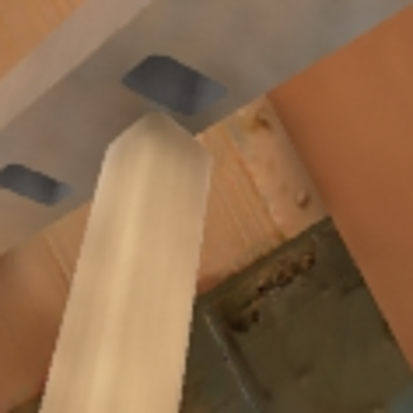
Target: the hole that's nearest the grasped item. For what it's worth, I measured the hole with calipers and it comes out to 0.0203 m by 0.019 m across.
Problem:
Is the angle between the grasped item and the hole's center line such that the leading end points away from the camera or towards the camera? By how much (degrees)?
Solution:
24 degrees away
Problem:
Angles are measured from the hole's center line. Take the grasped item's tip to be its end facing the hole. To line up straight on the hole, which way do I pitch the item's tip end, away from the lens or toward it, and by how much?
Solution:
Toward the lens, 24°
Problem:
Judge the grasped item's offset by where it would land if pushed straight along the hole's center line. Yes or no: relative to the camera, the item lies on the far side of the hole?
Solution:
Yes
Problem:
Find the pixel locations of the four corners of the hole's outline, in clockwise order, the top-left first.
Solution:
[115, 82], [156, 50], [234, 90], [190, 118]
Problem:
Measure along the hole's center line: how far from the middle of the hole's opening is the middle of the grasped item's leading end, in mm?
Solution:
10.0 mm
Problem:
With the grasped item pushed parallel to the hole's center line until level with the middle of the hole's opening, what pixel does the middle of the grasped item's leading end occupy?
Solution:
[170, 109]
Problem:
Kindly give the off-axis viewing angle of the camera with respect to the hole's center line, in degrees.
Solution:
60
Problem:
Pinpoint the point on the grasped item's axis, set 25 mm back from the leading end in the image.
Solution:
[146, 222]
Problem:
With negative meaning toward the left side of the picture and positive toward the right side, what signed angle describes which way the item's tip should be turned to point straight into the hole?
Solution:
+2°
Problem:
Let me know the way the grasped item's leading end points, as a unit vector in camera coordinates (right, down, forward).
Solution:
[0.01, -0.53, 0.85]
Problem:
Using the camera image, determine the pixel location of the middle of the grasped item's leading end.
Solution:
[160, 146]
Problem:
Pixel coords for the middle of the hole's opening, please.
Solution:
[173, 86]
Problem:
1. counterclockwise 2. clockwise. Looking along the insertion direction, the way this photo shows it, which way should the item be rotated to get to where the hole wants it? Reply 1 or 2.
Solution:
1
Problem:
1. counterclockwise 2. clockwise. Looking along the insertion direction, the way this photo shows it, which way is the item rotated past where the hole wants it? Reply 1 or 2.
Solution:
2
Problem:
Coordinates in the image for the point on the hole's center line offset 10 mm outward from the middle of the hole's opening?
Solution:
[163, 124]
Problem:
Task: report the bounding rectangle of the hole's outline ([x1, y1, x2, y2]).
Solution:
[115, 50, 234, 118]
